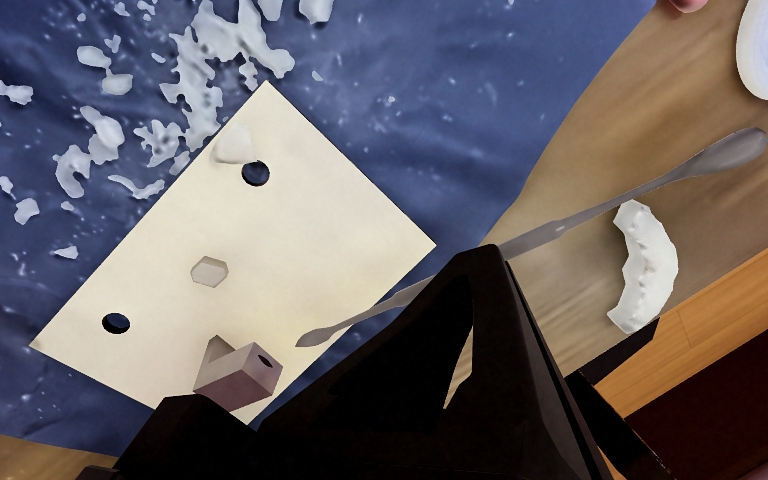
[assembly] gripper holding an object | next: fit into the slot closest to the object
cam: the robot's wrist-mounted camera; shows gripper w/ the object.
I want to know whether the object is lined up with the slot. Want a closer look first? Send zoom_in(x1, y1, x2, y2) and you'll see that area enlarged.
zoom_in(230, 280, 360, 410)
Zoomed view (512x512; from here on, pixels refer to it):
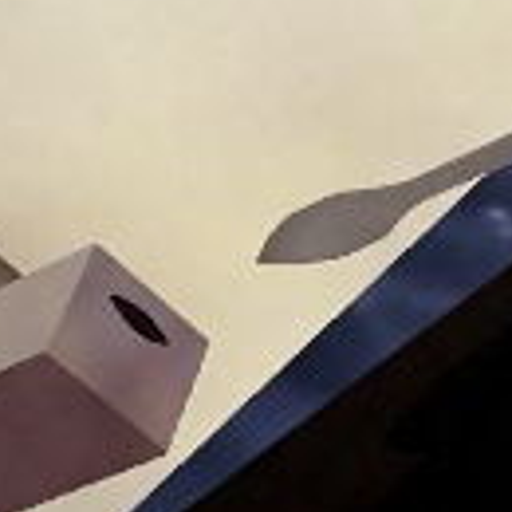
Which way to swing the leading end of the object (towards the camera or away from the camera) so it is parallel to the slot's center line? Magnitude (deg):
Towards, 1°
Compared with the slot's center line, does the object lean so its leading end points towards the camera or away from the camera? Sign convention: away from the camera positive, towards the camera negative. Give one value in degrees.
+1
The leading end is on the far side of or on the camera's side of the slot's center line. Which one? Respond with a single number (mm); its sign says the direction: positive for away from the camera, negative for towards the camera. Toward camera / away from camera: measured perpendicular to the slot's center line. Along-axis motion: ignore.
+9.4
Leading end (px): (257, 262)
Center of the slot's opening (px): (139, 320)
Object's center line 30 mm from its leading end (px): (487, 156)
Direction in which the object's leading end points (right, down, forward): [-0.80, 0.43, 0.41]
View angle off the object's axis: 49°
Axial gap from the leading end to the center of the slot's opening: 8.0 mm
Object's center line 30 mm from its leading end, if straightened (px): (490, 158)
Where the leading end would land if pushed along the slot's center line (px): (200, 287)
